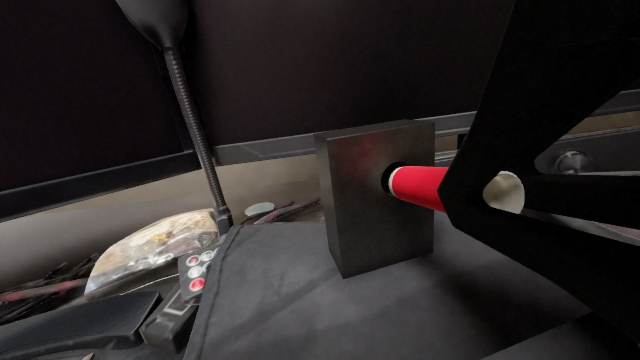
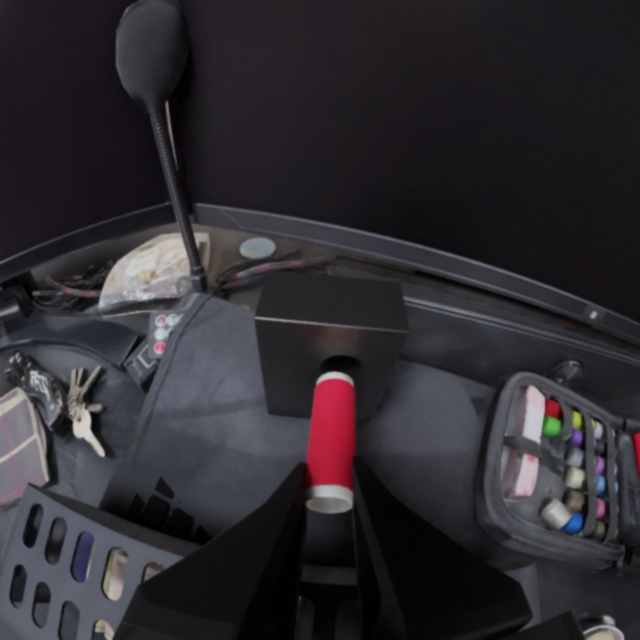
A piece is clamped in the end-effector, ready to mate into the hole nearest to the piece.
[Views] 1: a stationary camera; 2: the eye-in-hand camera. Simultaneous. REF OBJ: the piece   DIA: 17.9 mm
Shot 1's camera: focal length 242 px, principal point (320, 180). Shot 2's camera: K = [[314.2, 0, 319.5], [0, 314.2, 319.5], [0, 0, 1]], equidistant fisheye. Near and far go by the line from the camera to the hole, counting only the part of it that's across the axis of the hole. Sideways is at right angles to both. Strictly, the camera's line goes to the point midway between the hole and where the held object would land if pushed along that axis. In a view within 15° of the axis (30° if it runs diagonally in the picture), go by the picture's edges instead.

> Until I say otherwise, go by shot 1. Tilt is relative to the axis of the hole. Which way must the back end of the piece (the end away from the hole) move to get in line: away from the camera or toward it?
Away from the camera
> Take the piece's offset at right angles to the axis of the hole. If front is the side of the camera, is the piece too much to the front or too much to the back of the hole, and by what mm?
Too much to the front, 3.1 mm.
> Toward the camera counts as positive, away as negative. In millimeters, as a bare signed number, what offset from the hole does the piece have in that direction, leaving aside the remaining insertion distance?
3.1
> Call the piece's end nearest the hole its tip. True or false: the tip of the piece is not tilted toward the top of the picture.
True
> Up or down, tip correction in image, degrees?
Up 9°
